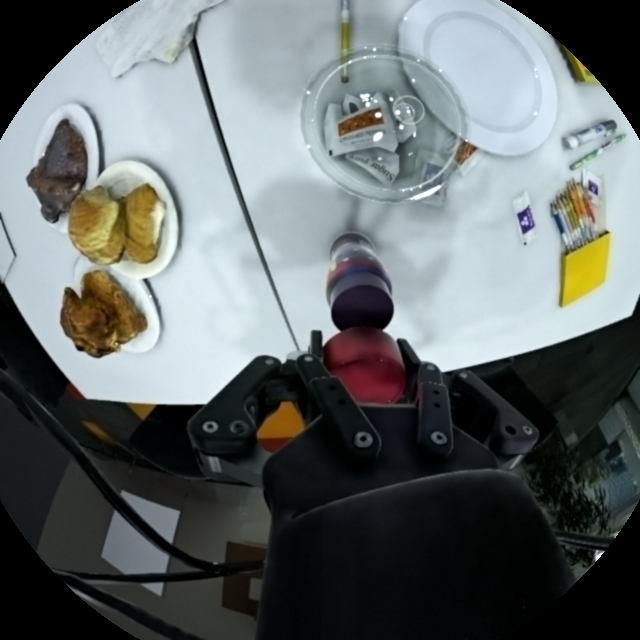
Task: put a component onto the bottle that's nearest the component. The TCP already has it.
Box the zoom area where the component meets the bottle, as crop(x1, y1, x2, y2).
crop(270, 260, 440, 430)
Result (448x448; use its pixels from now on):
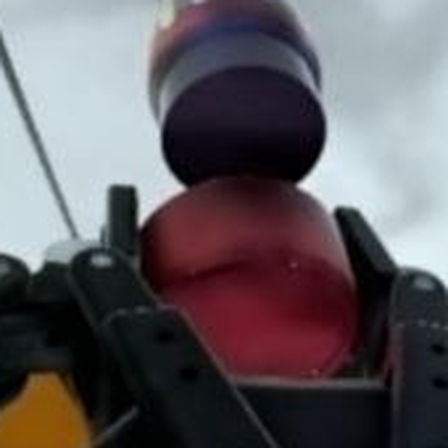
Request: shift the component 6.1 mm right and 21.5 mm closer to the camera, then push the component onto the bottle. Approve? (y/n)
No. Swing the component's rear end 3° farther from the camera, pivoting on its leading end. Then make that move, and push it straight on.
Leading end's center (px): [235, 260]
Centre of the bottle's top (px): [244, 139]
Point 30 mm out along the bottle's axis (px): [257, 219]
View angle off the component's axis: 42°
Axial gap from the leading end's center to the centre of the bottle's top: 19.7 mm
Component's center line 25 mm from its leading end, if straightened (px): [243, 340]
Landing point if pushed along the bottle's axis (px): [229, 208]
